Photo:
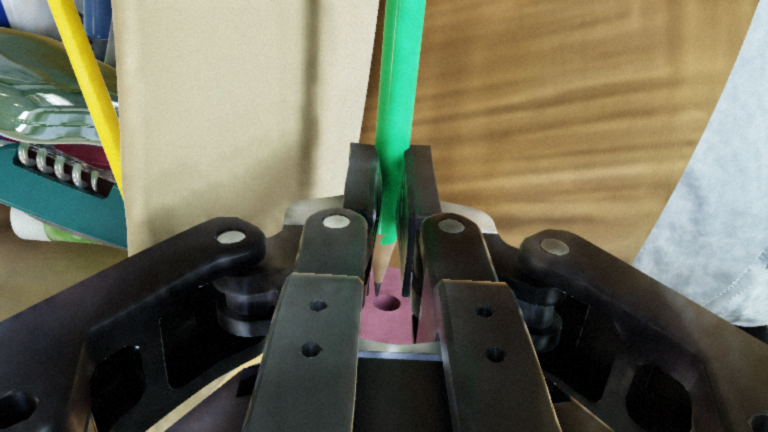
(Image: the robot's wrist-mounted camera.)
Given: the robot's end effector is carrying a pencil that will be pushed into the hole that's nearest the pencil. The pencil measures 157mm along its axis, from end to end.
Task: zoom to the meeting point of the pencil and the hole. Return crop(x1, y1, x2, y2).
crop(320, 200, 440, 320)
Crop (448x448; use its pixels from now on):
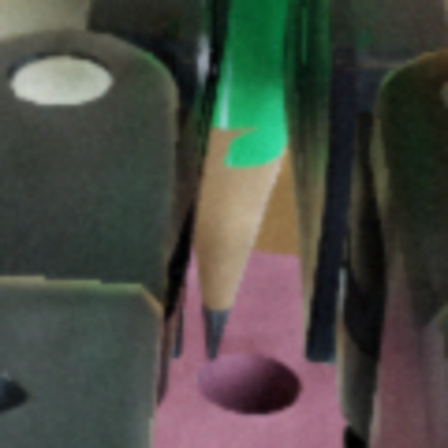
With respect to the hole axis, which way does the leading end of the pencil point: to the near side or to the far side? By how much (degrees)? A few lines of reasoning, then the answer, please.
If it were straight, the pencil would be seen about 55° from end-on
It's seen about 50° from end-on
Its back end leans 55 - 50 = 5° to the near side, so its leading end points to the far side
So: 5° to the far side
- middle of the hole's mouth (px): [248, 383]
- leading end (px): [211, 359]
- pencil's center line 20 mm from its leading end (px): [230, 153]
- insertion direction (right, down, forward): [-0.07, 0.89, 0.45]
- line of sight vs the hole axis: 55°
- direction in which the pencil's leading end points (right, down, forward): [-0.08, 0.84, 0.54]
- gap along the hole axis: 2.0 mm
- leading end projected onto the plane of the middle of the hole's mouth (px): [209, 380]
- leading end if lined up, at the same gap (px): [250, 362]
